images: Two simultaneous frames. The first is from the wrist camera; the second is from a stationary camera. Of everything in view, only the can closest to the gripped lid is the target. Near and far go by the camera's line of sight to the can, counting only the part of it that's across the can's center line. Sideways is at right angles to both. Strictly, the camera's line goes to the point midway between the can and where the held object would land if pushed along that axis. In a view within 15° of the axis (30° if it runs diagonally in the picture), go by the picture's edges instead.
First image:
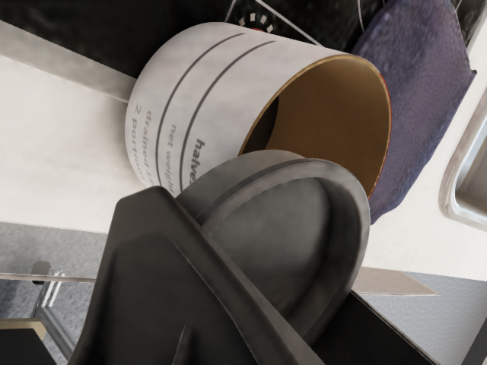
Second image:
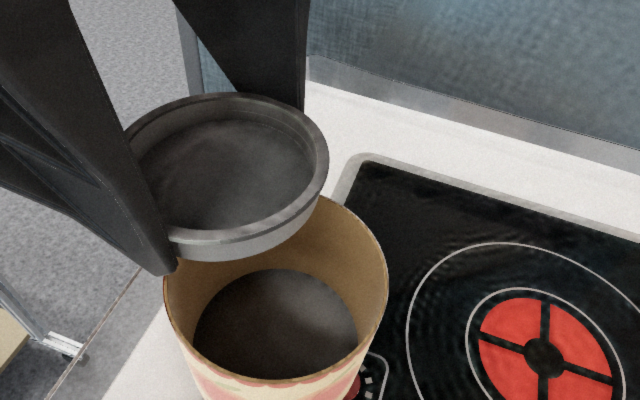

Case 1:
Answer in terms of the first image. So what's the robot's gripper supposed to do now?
Tilt the gripped lid's rear end 4° up in the image, pivoting on its leading end. Shift the gripped lid 31 mm up in the image and 15 mm away from the camera. Then push it straight in.

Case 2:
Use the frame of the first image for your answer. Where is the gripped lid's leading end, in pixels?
(237, 264)

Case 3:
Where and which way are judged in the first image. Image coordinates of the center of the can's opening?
(318, 172)

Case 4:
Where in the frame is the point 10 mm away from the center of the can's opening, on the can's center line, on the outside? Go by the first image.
(346, 187)

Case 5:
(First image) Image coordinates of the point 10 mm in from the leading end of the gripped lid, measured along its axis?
(263, 287)

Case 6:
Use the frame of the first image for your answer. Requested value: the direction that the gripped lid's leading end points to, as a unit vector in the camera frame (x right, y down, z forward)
[-0.60, -0.43, 0.67]

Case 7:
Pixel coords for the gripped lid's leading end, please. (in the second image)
(224, 183)

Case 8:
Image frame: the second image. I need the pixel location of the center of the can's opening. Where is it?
(278, 271)

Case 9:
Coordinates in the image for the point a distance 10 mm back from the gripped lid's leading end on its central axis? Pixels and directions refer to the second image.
(221, 160)

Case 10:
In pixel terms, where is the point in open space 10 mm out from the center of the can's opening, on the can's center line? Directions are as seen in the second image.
(278, 252)

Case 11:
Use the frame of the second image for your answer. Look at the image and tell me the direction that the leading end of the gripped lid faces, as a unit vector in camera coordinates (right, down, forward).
[-0.04, 0.68, 0.73]

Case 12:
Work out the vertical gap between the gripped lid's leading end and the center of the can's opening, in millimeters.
4 mm

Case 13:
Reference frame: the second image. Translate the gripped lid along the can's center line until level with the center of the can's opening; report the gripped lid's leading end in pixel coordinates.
(225, 192)

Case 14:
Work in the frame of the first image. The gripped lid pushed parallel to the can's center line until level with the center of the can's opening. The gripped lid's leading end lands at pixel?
(226, 255)

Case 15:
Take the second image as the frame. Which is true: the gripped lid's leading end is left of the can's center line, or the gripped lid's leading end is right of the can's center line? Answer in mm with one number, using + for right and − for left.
-15

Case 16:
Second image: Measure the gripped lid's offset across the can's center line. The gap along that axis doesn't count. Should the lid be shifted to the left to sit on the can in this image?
No
